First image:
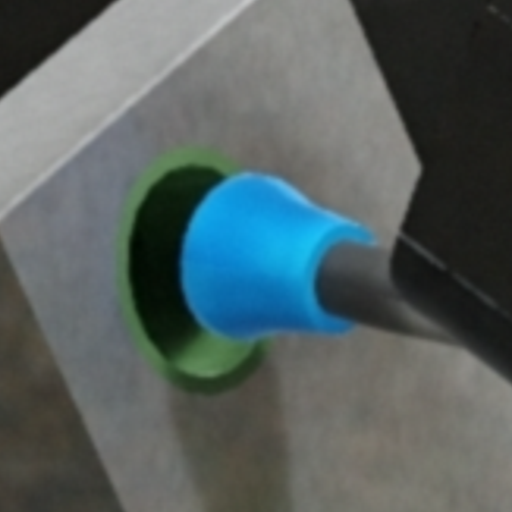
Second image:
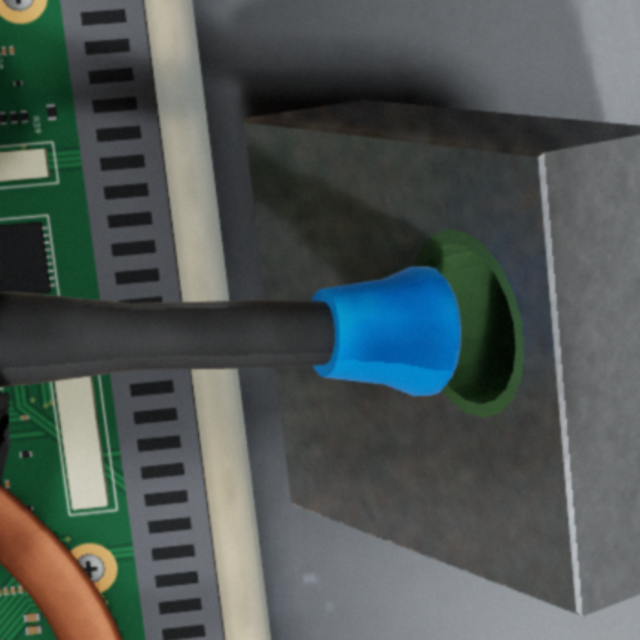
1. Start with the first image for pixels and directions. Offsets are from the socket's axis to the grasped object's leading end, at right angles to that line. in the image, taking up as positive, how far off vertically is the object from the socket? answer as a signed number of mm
+1.2 mm
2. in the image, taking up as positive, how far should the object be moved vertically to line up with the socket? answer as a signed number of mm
-1.2 mm
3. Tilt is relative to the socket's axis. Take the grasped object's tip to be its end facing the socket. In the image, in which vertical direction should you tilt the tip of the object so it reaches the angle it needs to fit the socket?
Down
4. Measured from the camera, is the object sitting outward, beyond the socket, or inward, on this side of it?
Inward
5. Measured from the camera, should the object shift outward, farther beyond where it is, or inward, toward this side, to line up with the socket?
Outward
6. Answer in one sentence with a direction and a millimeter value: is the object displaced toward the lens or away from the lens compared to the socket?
It is displaced 1.1 mm toward the lens.
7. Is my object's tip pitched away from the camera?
Yes.
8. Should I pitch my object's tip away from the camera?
No.
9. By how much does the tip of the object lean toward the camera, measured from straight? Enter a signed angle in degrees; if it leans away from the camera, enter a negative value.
-4°
